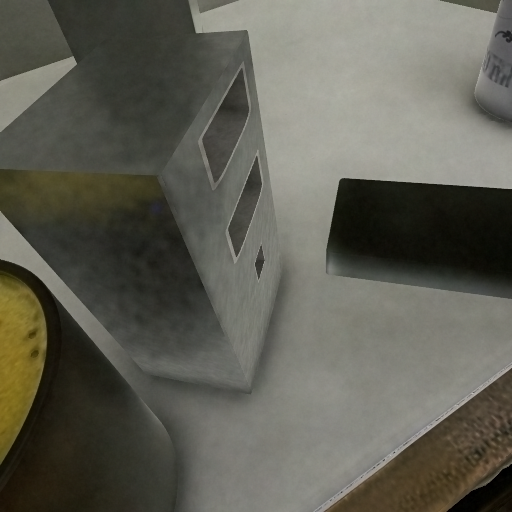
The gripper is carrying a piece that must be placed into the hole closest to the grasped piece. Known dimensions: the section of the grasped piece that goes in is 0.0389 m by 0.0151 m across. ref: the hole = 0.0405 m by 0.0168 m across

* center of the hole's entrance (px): (247, 205)
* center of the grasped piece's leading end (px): (332, 225)
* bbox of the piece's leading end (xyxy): [324, 177, 339, 277]
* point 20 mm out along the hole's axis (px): (300, 208)
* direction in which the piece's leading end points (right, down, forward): [-0.96, -0.13, 0.24]
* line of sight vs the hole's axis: 73°
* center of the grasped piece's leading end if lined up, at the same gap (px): (331, 210)
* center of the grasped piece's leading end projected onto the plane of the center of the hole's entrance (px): (253, 219)
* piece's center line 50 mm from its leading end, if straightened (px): (478, 235)

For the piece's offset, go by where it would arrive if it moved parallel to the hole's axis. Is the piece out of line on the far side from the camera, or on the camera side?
On the far side from the camera, 9.6 mm.

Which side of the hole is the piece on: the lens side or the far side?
the far side

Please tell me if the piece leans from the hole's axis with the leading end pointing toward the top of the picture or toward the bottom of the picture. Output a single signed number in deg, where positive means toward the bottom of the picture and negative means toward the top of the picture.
-2

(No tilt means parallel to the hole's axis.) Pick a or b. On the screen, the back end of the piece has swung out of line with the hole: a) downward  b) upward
a

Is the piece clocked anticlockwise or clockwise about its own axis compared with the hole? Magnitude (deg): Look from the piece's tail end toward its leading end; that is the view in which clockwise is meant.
anticlockwise, 1°

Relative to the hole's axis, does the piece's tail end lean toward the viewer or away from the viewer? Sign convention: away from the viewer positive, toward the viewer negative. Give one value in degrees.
+1
